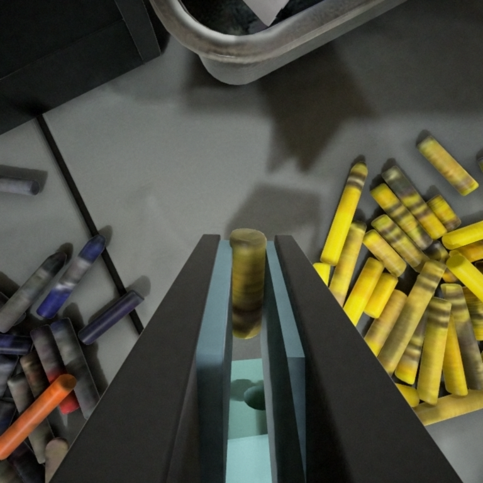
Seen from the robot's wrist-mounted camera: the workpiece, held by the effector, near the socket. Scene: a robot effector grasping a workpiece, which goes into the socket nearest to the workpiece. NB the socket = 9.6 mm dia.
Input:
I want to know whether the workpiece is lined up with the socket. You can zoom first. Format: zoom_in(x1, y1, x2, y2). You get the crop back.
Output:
zoom_in(110, 170, 370, 430)
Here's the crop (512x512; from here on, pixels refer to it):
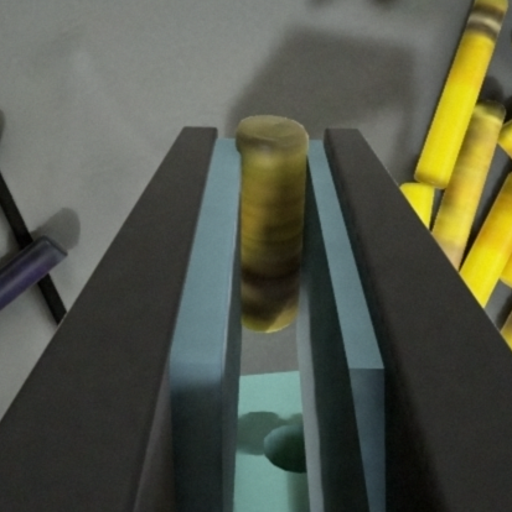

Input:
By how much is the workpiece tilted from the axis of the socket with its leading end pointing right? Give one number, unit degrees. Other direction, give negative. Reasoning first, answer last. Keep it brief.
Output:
Leading end at (267, 318)
20 mm back along its center line: (271, 183)
If it were straight, that would be at (271, 167)
The difference has a component of 1.9 px right
At about 8.35 px/mm, that's 1.9 / 8.35 = 0.2 mm
Its tail end leans asin(0.2 / 20) = 1° that way, so its leading end points left
=> -1

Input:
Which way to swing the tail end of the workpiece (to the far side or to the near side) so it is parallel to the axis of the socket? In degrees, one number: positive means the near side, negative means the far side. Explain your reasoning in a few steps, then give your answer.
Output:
If it were straight, the workpiece would be seen about 63° from end-on
It's seen about 48° from end-on
Its tail end leans 63 - 48 = 15° to the near side, so its leading end points to the far side
=> -15

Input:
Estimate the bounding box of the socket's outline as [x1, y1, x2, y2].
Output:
[262, 424, 333, 473]

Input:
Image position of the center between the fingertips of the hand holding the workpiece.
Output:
(268, 243)

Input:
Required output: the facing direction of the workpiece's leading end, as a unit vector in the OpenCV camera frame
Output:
[-0.02, 0.91, 0.42]

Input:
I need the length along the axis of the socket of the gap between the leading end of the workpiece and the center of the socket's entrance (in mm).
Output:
19.0

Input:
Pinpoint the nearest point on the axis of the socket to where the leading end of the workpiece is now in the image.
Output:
(303, 317)

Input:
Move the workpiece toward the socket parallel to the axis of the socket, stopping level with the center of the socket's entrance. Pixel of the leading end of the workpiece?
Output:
(263, 448)
